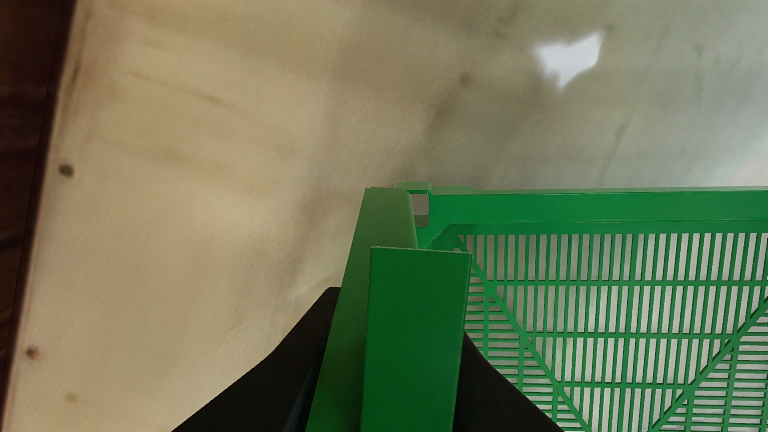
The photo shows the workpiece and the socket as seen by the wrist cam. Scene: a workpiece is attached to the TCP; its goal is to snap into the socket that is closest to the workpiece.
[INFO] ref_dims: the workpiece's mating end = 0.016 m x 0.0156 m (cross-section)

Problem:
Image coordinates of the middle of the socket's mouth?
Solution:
(411, 210)

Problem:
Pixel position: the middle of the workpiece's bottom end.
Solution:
(387, 204)

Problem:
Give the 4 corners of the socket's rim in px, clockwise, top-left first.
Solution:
(393, 193), (428, 192), (429, 227), (394, 227)

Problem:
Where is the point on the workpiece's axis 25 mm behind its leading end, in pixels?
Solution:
(386, 220)

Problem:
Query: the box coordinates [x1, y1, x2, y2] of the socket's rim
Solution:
[393, 192, 429, 227]

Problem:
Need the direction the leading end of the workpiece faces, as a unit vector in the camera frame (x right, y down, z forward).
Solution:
[0.02, -0.27, 0.96]

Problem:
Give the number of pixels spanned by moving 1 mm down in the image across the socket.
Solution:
2.1

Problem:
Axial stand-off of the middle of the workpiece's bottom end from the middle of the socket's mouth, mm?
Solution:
Unclear when looking along the axis: about 0 to 21 mm. A side view would settle it.

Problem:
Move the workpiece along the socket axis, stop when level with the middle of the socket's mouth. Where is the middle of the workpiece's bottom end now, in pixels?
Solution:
(389, 200)

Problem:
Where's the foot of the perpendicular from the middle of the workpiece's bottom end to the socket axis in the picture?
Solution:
(410, 215)

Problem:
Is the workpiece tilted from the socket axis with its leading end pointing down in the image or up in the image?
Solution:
up

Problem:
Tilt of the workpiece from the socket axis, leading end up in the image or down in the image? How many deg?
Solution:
3 deg up

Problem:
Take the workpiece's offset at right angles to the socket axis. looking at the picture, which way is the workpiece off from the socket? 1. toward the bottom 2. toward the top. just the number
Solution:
2

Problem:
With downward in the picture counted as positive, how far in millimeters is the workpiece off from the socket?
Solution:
-4.7 mm

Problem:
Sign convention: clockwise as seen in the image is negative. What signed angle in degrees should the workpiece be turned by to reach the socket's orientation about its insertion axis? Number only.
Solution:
6

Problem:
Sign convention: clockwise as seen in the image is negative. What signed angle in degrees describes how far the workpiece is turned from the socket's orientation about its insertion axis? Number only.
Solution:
-6

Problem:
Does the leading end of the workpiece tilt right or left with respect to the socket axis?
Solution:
left

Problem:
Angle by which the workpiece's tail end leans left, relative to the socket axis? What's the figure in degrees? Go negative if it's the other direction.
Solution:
-4

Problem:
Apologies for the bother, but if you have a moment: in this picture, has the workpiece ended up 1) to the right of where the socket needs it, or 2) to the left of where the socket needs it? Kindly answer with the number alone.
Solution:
2

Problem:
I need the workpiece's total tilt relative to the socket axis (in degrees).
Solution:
5
